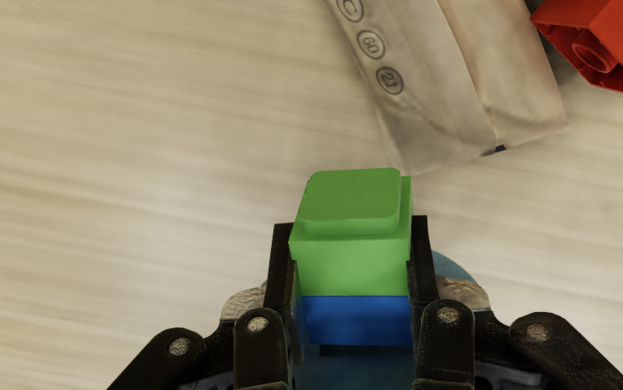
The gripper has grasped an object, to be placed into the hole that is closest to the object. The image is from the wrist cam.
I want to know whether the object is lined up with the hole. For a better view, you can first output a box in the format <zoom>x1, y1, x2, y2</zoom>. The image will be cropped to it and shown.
<zoom>260, 110, 540, 390</zoom>
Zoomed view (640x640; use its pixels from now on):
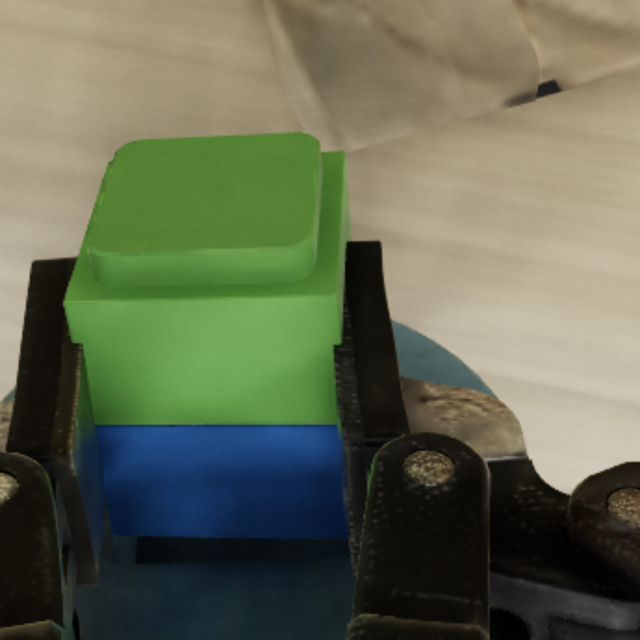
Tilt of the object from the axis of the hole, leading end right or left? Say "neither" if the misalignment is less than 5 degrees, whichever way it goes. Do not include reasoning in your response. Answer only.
neither
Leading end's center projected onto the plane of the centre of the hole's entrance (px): (246, 478)
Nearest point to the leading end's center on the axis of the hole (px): (230, 445)
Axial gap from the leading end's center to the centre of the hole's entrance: 4.9 mm
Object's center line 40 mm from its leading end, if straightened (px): (215, 217)
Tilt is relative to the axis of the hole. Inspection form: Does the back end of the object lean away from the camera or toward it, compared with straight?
The back end leans 2.4° away from the camera.
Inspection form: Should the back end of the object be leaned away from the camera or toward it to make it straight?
The back end should be leaned 2.4° toward the camera.
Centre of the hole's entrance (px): (233, 470)
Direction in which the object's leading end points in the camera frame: [0.15, 0.84, 0.52]
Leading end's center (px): (243, 452)
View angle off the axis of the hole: 44.5 degrees
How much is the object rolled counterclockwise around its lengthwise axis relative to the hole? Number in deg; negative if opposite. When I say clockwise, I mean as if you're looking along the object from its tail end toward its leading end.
-4.5
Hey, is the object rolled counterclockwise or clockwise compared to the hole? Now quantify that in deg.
Clockwise, 4.5 degrees
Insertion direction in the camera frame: [0.14, 0.82, 0.56]
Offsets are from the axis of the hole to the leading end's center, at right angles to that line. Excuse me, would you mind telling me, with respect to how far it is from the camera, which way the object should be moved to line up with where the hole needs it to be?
Farther from the camera
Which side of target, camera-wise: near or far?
Near.
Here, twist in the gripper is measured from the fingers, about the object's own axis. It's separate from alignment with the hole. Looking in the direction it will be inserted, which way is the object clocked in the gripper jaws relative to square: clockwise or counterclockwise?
Clockwise
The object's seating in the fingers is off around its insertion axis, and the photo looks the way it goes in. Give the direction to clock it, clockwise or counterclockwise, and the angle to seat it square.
counterclockwise, 5.9°
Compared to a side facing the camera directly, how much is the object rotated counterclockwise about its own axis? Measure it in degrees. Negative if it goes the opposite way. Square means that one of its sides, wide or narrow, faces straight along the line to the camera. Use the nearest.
-10.4
